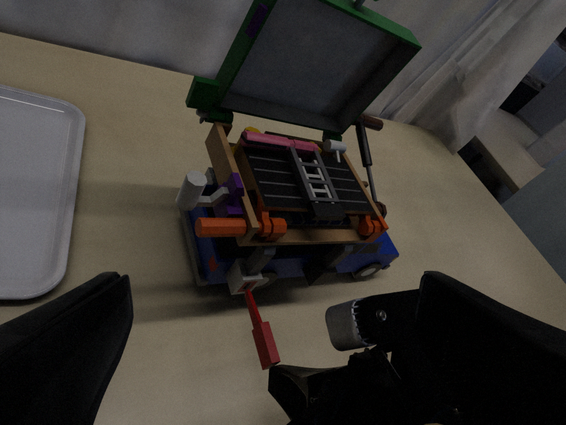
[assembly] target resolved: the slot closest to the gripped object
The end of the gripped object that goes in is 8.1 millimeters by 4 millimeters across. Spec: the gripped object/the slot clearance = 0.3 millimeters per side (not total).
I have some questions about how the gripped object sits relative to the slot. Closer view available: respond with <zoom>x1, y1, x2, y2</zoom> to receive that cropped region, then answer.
<zoom>190, 250, 290, 350</zoom>
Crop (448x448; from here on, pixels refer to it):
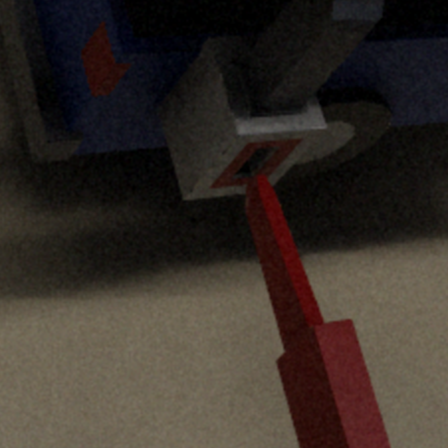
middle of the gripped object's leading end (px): (254, 180)
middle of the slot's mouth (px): (255, 163)
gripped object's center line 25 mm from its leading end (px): (286, 292)
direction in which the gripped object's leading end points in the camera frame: [-0.31, -0.80, 0.51]
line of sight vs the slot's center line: 68 degrees
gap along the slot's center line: 7.3 mm
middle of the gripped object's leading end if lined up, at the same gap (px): (264, 193)
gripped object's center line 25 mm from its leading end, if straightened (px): (287, 292)
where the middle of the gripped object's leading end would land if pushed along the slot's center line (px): (245, 149)

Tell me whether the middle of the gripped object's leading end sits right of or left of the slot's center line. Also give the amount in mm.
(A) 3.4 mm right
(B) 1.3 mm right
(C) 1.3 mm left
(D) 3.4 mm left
C

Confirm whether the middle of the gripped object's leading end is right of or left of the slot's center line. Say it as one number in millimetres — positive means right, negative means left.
-1.3

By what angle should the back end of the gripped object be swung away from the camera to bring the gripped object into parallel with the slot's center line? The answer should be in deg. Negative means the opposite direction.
0

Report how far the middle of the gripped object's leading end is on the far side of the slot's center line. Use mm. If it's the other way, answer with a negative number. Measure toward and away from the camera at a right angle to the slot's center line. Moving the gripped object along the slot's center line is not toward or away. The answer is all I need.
-8.8
